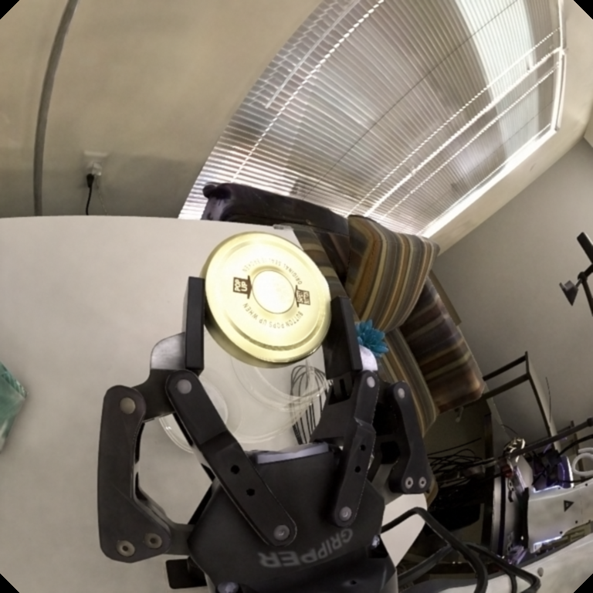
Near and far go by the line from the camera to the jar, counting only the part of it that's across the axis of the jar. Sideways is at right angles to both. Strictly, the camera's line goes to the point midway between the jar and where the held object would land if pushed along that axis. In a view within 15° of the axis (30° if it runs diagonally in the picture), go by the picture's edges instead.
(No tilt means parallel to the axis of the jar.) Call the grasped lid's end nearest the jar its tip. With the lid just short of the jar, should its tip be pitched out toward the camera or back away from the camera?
Out toward the camera
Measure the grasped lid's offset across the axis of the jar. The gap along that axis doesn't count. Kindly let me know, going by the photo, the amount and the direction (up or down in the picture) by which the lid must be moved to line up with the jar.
Down, 28.0 mm
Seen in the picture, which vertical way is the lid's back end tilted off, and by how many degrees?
Down, 3°
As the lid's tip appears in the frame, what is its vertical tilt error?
Tip tilted up
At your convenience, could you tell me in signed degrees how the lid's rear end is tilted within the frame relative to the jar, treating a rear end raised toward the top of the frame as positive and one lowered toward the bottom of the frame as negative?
-3°
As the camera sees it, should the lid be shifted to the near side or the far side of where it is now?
the far side
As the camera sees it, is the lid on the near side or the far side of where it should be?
the near side
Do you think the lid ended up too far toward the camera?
Yes
